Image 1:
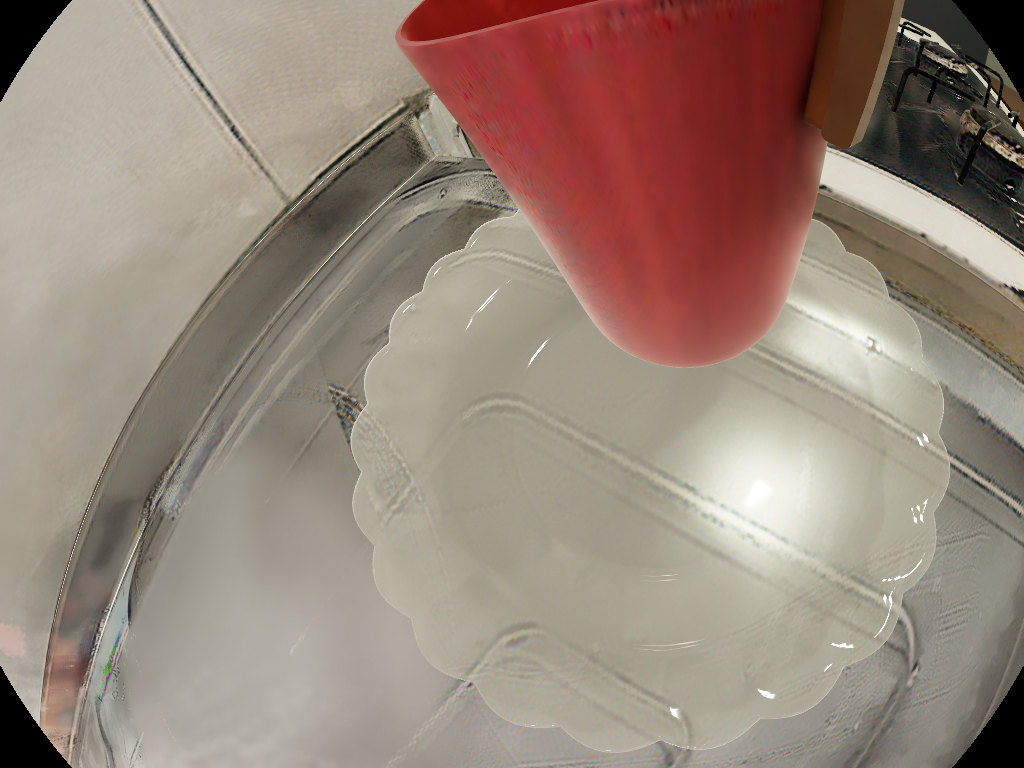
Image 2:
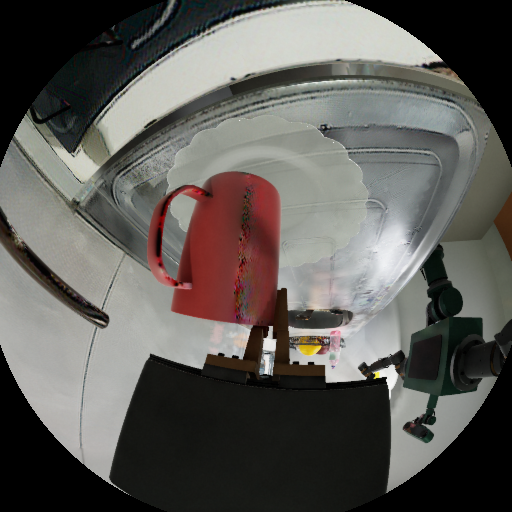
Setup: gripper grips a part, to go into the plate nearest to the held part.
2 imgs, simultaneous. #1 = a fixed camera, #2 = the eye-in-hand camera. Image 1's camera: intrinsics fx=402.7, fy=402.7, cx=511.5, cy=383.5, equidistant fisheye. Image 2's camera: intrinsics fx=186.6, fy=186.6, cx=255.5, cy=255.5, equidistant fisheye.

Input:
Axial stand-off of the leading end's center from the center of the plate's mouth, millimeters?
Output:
7.4 mm

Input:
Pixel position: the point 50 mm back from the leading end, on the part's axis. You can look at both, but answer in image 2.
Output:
[231, 248]

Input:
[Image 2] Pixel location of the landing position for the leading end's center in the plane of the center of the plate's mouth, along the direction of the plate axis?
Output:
[241, 192]

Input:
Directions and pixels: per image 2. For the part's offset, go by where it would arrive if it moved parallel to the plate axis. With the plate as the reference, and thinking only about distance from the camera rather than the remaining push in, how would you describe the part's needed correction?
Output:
Further from the camera

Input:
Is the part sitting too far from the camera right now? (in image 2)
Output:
No

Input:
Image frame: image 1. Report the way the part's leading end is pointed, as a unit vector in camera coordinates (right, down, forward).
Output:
[0.42, 0.32, 0.85]

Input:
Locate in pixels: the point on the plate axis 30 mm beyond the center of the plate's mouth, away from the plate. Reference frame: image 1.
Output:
[662, 325]

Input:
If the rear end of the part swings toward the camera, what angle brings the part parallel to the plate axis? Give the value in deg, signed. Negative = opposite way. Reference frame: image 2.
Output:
11

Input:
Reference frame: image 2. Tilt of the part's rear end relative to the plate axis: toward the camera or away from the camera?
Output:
away

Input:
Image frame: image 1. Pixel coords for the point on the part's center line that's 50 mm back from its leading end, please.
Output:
[663, 160]

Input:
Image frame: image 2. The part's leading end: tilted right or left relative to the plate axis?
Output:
left

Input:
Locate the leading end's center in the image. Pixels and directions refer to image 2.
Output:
[240, 197]

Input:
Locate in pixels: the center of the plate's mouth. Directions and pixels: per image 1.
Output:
[658, 381]

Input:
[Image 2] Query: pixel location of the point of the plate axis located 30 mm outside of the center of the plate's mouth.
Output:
[260, 241]

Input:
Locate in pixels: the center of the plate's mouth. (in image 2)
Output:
[263, 218]

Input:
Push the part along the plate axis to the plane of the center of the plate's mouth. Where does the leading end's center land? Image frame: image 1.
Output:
[681, 283]

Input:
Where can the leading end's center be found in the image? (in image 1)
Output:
[682, 269]

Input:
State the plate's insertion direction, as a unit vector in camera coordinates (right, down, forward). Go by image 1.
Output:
[0.28, 0.45, 0.85]

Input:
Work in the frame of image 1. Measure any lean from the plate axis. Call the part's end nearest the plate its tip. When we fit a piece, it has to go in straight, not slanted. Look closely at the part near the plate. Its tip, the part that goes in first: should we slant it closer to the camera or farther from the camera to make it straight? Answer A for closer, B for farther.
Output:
A

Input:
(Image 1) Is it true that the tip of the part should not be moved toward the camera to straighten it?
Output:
No

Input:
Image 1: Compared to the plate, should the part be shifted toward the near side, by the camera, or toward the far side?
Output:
Toward the near side, 40.6 mm.

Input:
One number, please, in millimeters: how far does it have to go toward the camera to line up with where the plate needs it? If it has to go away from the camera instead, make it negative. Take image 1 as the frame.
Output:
+40.6 mm
